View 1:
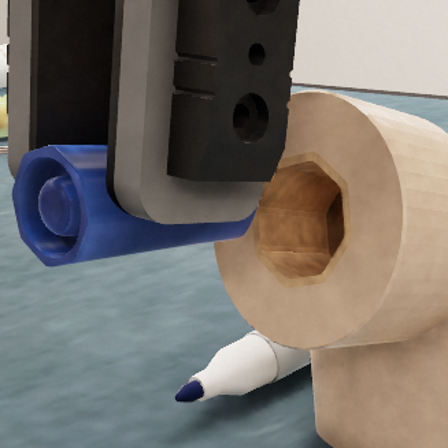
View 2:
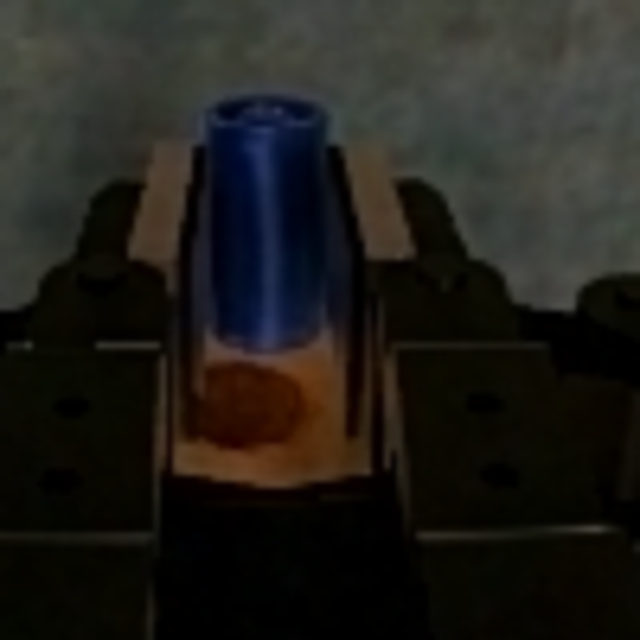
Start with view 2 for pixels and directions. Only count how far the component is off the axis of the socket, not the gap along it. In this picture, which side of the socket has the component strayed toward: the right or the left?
It has strayed toward the right.
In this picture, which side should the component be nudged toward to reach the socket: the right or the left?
It should be nudged toward the left.
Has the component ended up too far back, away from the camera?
No
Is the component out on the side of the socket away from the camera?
No
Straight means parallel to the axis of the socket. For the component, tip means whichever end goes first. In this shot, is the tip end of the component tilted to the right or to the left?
It's tilted to the right.
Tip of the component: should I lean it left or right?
Left.
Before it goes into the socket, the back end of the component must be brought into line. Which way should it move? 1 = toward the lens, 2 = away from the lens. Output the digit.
1
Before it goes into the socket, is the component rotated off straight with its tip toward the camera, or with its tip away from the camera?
It's rotated with its tip toward the camera.
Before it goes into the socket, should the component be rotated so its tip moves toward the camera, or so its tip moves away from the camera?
It should be rotated so its tip moves away from the camera.
